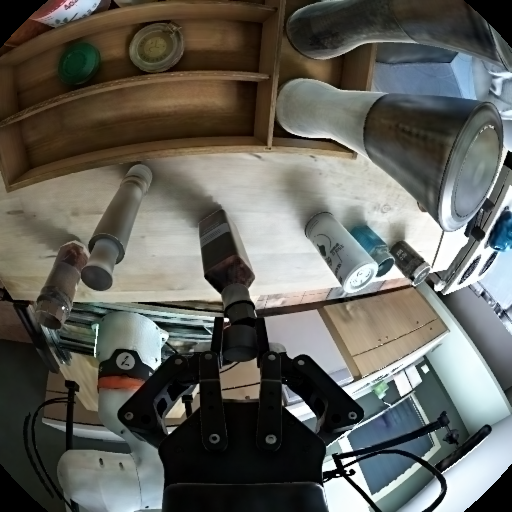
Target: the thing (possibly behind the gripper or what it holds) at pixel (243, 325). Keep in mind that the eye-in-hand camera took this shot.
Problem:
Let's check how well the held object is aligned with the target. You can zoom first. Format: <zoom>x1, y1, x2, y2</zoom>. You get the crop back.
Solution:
<zoom>180, 280, 280, 380</zoom>
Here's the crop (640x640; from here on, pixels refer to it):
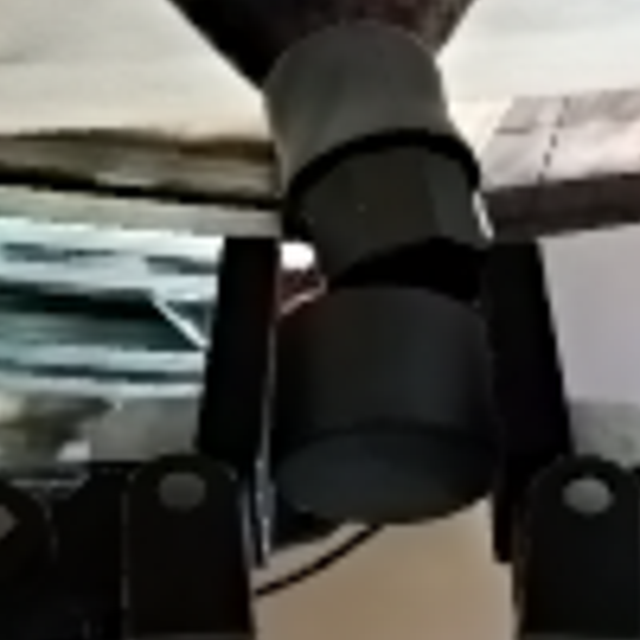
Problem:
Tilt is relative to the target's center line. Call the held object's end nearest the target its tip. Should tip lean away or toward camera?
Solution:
toward
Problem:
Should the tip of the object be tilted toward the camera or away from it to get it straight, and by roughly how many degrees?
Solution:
Toward the camera, 3°
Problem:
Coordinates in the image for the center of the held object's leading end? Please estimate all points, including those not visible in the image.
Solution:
(382, 345)
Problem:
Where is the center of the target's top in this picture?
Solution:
(408, 289)
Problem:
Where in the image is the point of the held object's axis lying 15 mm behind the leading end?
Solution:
(383, 454)
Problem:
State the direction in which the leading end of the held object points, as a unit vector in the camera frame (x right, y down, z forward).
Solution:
[-0.05, -0.63, 0.78]
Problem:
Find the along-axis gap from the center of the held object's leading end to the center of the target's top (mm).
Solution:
6.4 mm
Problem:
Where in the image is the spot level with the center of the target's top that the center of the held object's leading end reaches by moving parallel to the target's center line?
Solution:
(371, 302)
